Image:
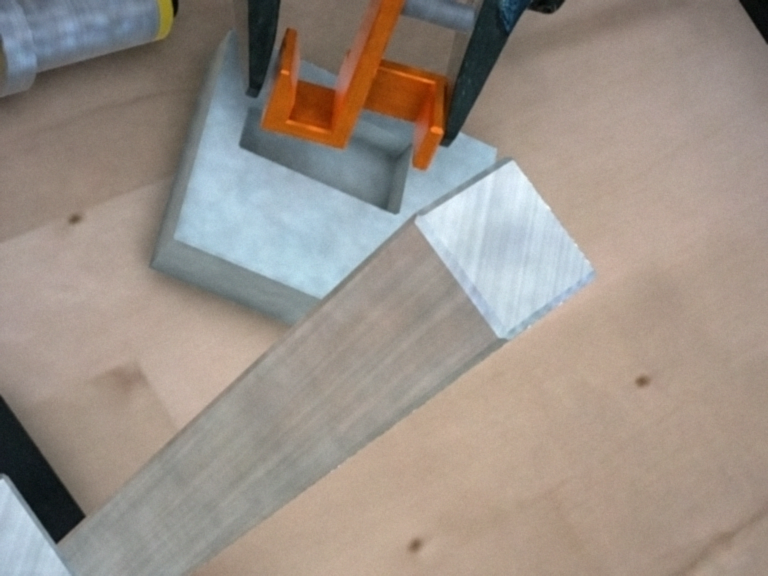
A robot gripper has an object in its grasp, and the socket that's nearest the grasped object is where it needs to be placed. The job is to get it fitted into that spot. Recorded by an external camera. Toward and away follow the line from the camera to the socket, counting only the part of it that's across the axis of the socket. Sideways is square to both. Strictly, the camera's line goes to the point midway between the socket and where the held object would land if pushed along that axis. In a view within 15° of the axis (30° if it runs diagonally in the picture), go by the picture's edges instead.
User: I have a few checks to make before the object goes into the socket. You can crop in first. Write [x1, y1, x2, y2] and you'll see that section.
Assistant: [190, 0, 490, 300]
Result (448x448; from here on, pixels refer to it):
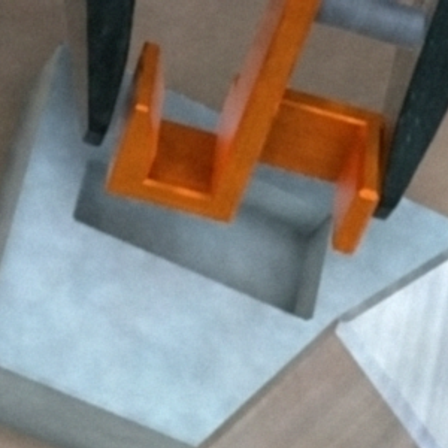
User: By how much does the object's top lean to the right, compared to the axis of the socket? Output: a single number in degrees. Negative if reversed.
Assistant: -15
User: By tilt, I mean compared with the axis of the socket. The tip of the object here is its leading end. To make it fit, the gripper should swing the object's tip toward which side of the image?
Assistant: Left
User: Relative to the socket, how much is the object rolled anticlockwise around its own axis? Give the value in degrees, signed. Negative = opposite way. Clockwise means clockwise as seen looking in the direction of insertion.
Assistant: 2
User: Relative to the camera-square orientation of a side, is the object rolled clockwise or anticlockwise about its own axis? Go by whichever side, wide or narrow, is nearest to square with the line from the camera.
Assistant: anticlockwise
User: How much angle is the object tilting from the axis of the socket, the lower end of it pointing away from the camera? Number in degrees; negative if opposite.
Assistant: -6
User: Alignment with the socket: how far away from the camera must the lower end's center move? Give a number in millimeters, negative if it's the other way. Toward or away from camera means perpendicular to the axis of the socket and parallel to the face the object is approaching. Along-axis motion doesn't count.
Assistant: -0.5
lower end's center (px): [234, 184]
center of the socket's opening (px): [206, 216]
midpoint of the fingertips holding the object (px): [244, 170]
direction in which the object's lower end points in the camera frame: [-0.29, 0.63, 0.72]
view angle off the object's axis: 48°
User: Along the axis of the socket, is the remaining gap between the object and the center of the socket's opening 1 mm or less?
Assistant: no
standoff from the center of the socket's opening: 13.0 mm
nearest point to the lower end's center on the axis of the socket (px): [234, 186]
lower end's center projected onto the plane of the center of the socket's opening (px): [206, 214]
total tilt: 17°
